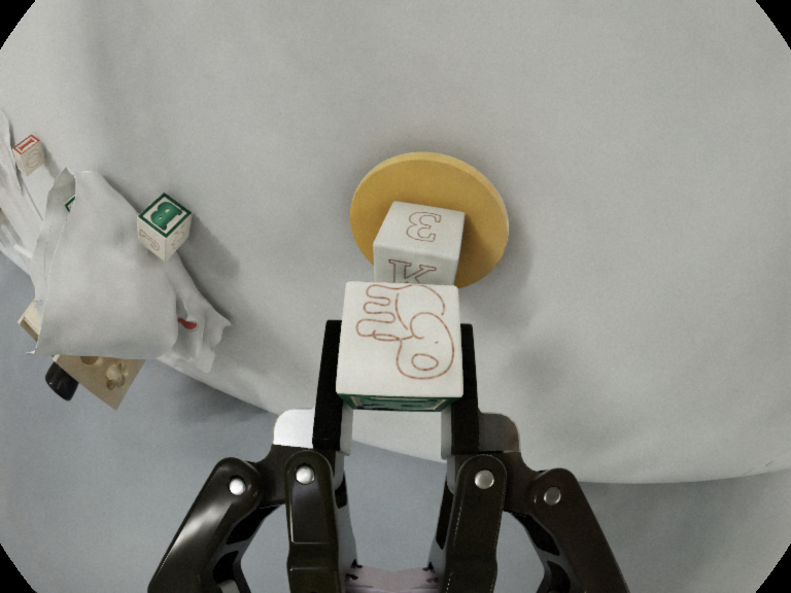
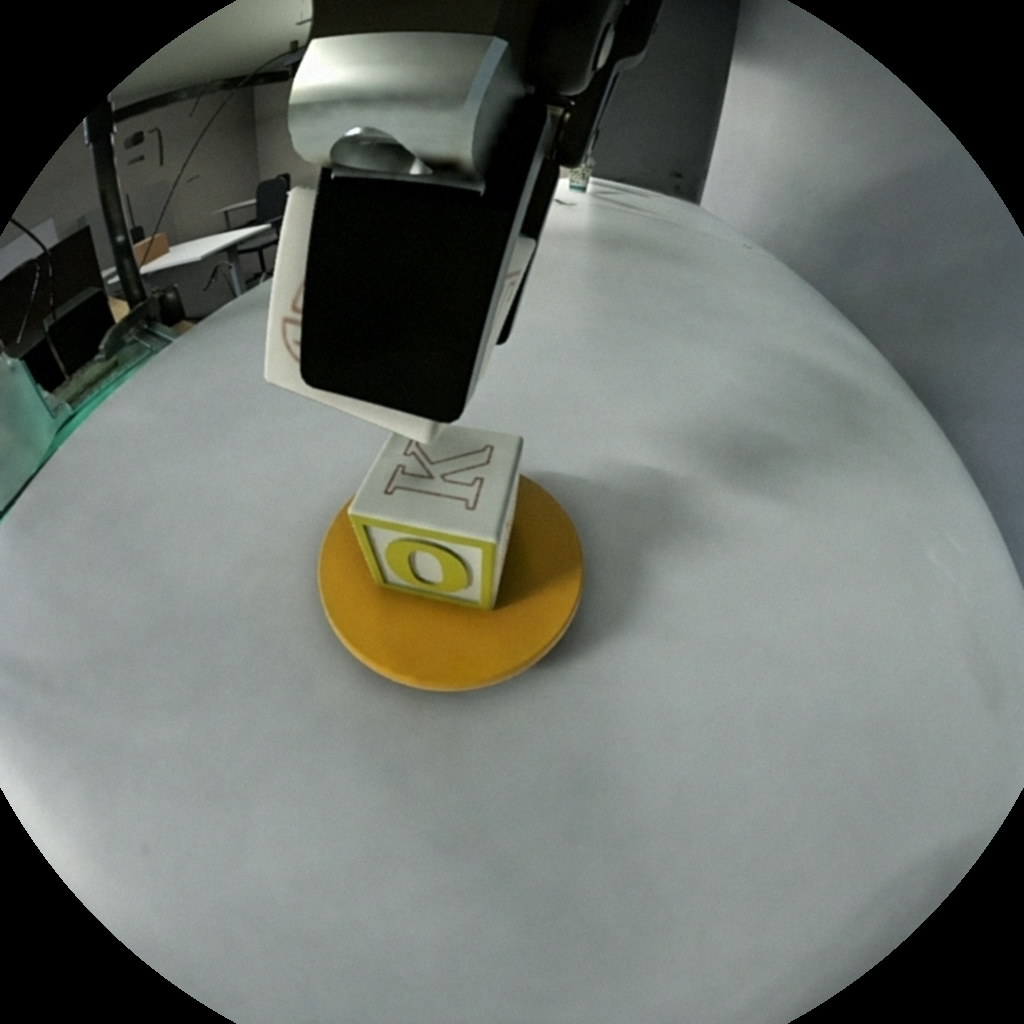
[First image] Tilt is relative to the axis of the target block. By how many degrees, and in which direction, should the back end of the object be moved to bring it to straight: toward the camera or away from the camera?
13°, toward the camera
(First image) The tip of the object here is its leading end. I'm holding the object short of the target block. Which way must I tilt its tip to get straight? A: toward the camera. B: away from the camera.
B
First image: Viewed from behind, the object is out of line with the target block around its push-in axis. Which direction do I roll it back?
Counterclockwise
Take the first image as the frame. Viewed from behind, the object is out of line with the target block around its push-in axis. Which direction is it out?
Clockwise
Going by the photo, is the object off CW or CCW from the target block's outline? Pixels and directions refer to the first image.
It's off 3° CW.
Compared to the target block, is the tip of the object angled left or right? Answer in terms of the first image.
Left.
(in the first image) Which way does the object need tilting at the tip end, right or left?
Right
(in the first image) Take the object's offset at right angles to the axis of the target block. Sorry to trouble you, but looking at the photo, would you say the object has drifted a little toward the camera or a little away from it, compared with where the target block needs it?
toward
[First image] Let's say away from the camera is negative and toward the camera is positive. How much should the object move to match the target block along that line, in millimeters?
-10 mm
